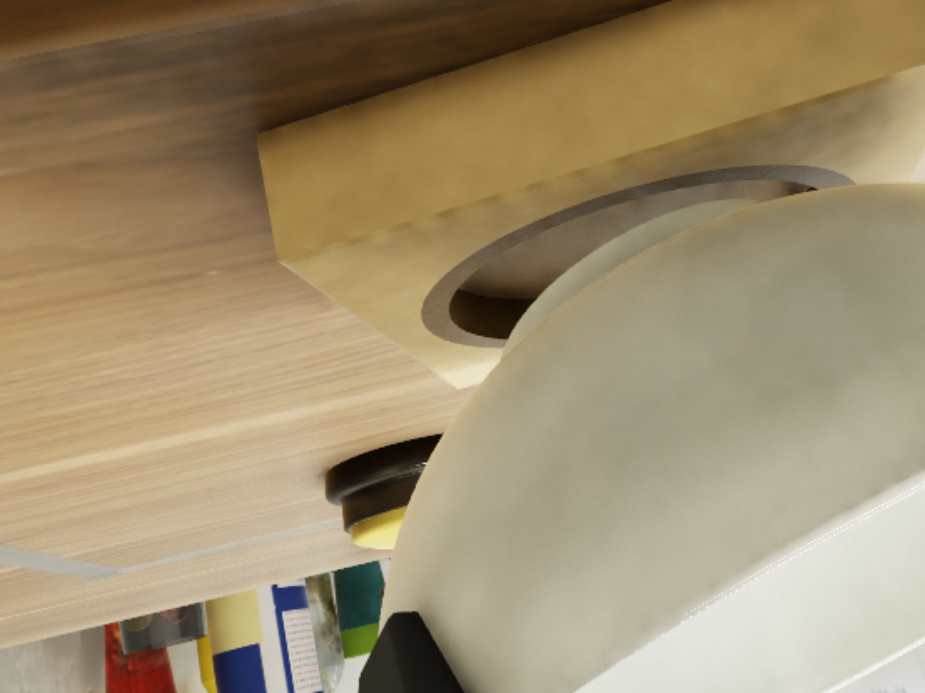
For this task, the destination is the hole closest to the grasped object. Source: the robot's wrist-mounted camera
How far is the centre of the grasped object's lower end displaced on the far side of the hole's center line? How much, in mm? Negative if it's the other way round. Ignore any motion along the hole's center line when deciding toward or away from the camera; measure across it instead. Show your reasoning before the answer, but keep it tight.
Leading end at [648, 312], hole at [639, 271]
Gap along the axis ≈ 14.9 mm
Pushed straight in, it lands at [626, 237]
Its miss has a component of 36.5 px to the near side
Scale that way ≈ 1.62 px/mm
Offset = 36.5 / 1.62 = 22.5 mm
So: -22.5
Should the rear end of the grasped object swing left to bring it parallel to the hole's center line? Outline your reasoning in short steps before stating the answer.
Leading end at [648, 312]
50 mm back along its center line: [797, 559]
If it were straight, that would be at [728, 592]
The difference has a component of 74.6 px right
At about 6.28 px/mm, that's 74.6 / 6.28 = 11.9 mm
Its rear end leans asin(11.9 / 50) = 14° that way, so its leading end points left
So: Yes
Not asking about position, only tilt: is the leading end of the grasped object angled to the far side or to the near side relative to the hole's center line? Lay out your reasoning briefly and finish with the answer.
If it were straight, the grasped object would be seen about 75° from end-on
It's seen about 64° from end-on
Its rear end leans 75 - 64 = 11° to the near side, so its leading end points to the far side
So: Far side
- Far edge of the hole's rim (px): [653, 319]
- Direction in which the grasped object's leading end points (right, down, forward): [-0.41, -0.77, 0.49]
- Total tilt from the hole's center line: 18 degrees
